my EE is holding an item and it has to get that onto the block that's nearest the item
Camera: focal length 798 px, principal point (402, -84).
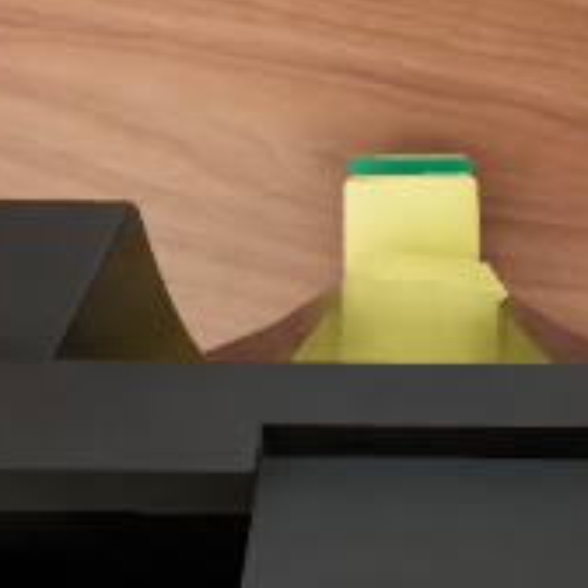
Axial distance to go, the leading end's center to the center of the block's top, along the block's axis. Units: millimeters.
Can't tell exactly from nearly end-on: roughly 0 to 19 mm. A look from the side would settle it.
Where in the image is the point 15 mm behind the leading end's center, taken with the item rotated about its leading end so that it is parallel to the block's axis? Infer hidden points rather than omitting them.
(414, 353)
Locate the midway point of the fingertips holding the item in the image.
(410, 308)
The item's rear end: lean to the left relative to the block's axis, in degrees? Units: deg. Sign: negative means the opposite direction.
0
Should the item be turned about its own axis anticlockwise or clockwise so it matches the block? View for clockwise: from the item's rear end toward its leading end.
anticlockwise
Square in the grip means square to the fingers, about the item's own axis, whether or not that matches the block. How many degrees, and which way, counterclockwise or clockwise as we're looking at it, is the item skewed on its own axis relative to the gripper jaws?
5 degrees clockwise
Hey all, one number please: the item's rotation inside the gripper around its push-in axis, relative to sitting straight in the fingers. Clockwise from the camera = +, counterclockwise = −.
5°
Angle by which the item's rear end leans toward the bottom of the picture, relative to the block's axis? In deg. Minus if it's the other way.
+1
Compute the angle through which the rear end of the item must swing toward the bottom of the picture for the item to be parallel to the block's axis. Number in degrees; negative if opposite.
-1
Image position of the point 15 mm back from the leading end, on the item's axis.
(414, 354)
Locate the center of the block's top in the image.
(414, 332)
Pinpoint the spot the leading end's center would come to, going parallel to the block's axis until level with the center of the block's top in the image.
(414, 331)
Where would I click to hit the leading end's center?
(414, 333)
